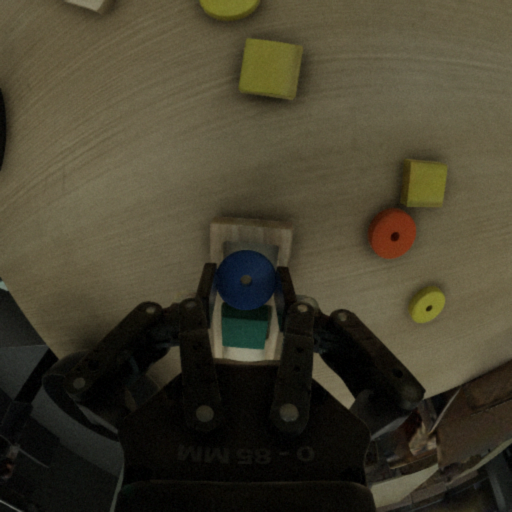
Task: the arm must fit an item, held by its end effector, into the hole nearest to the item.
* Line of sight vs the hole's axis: 31.6°
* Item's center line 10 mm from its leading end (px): [246, 280]

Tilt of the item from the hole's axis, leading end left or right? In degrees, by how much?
2.7° left
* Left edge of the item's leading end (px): [216, 274]
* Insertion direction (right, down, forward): [0.04, -0.48, 0.88]
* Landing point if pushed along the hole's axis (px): [247, 268]
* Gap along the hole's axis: 13 mm
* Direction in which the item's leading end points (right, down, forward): [-0.06, -0.09, 0.99]
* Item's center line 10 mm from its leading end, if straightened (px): [244, 287]

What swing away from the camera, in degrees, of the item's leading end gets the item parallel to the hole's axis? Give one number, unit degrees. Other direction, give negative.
-24.2
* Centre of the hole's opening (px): [249, 268]
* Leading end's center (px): [245, 278]
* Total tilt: 24.3°
